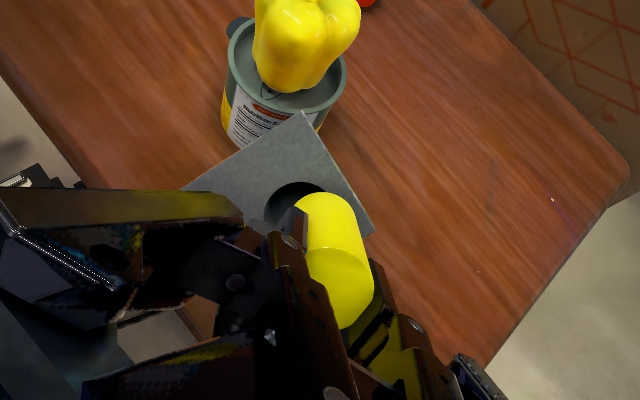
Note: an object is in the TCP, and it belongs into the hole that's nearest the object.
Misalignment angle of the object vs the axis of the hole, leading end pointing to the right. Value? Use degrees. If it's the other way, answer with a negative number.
0
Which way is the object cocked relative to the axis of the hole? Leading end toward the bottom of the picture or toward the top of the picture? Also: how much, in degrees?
up, 5°
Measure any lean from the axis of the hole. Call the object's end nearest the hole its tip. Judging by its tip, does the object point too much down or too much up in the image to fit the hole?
up
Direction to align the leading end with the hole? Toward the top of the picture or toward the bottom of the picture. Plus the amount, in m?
up, 0.0023 m
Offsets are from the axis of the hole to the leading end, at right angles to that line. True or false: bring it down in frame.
False
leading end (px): (321, 224)
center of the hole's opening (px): (300, 217)
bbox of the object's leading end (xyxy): [287, 191, 356, 256]
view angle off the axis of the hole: 15°
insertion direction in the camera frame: [-0.03, -0.21, 0.98]
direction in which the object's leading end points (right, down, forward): [-0.02, -0.30, 0.95]
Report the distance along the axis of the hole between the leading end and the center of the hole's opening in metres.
Unclear from nearly end-on: roughly 0.0000 to 0.0160 m. A look from the side would settle it.
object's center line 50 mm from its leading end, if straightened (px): (326, 266)
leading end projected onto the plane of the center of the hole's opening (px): (321, 222)
